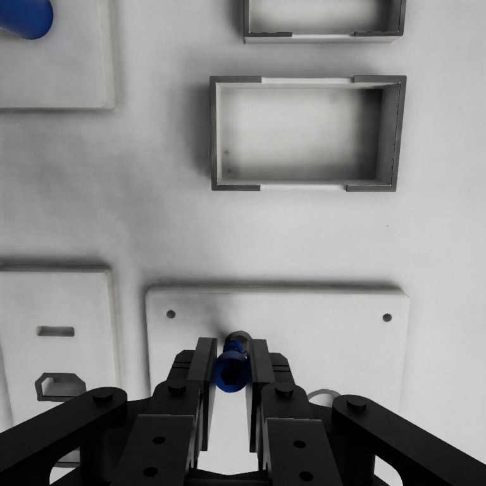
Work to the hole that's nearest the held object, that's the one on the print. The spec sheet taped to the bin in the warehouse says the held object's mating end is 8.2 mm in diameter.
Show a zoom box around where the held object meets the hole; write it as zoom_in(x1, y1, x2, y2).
zoom_in(180, 310, 280, 410)
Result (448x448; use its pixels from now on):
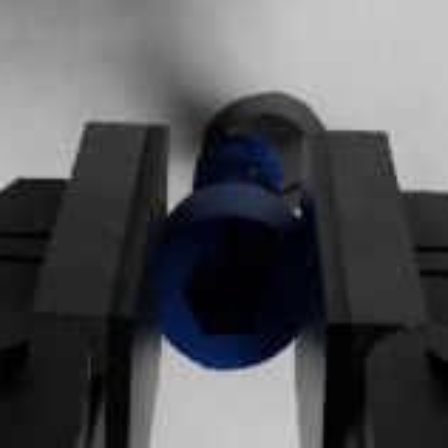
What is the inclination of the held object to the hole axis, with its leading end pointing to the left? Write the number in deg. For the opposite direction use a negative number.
1
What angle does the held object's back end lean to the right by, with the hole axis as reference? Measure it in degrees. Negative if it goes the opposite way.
1
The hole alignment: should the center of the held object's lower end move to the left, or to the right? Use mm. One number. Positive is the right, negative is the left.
2.5
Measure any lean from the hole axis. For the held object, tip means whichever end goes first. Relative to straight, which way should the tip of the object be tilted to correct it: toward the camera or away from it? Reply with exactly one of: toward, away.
toward
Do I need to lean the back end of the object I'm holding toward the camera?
No.
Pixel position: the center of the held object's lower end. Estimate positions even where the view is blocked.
(238, 173)
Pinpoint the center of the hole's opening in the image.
(266, 155)
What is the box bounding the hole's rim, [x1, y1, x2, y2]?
[221, 113, 312, 196]
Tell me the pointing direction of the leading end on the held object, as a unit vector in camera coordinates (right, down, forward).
[0.00, -0.09, 1.00]
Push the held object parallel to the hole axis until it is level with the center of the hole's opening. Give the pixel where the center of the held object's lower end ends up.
(240, 156)
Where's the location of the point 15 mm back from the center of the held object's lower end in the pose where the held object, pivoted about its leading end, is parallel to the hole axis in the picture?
(229, 261)
